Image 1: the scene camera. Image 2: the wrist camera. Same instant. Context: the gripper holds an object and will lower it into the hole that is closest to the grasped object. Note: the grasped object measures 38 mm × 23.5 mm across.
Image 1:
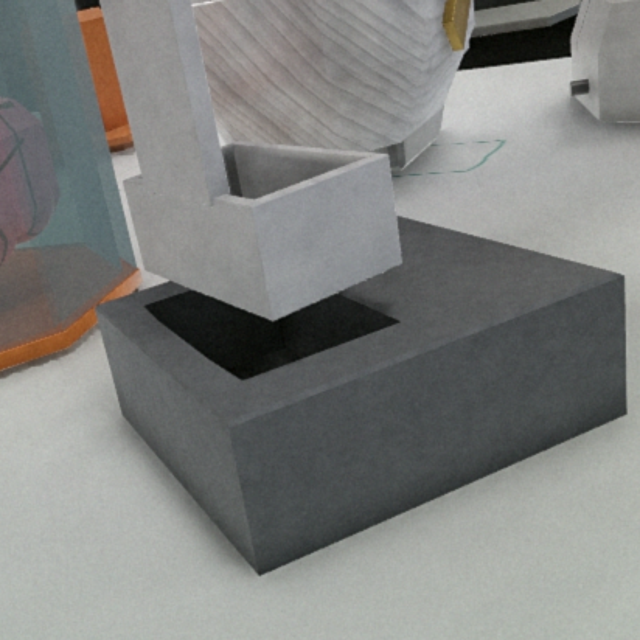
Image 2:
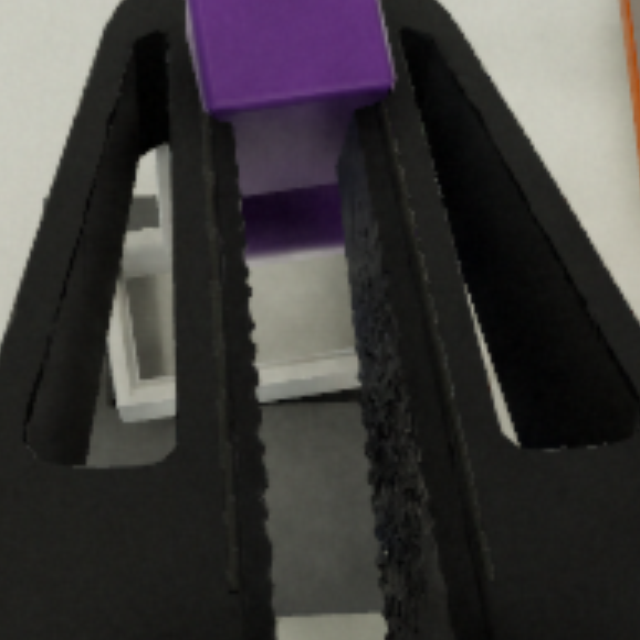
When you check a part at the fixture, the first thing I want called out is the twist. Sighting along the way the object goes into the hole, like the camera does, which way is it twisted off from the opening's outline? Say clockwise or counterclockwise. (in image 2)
counterclockwise

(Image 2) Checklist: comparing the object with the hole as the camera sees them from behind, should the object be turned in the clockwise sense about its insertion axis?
Yes

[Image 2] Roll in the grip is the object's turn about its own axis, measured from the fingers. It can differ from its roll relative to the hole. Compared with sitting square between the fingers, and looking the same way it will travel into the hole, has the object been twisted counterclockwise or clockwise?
counterclockwise

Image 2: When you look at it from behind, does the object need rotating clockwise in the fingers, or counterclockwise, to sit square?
clockwise

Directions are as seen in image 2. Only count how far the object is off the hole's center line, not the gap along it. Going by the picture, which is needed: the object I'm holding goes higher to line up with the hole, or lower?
higher

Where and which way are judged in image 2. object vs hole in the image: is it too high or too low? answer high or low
low
